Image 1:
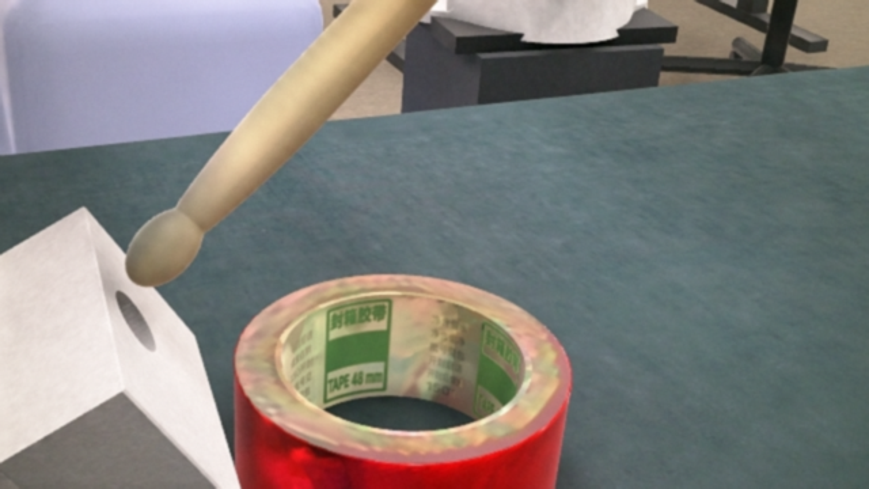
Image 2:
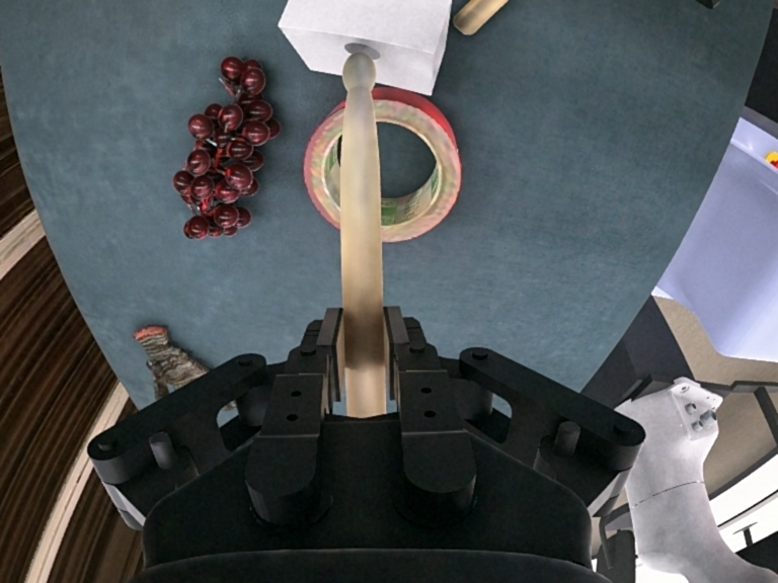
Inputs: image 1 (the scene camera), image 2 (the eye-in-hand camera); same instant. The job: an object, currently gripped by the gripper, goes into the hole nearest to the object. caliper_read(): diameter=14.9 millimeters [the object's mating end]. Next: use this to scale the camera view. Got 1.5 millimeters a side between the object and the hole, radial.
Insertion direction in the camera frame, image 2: [0.28, -0.94, -0.18]
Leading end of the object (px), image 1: [132, 281]
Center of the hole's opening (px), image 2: [362, 51]
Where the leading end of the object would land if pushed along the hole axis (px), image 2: [362, 43]

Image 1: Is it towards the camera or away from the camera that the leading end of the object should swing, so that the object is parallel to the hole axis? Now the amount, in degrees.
Away, 10°
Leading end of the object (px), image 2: [359, 53]
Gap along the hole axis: 5.4 mm

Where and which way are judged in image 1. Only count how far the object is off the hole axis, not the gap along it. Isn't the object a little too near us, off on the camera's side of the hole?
Yes

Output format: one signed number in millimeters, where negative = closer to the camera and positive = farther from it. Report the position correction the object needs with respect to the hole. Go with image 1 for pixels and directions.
4.5
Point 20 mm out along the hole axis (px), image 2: [349, 87]
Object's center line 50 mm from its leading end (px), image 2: [359, 153]
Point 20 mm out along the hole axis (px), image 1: [204, 281]

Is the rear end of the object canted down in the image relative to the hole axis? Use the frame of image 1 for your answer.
No

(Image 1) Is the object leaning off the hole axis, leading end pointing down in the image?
Yes
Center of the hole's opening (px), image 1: [136, 321]
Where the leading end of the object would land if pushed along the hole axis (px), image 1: [113, 292]
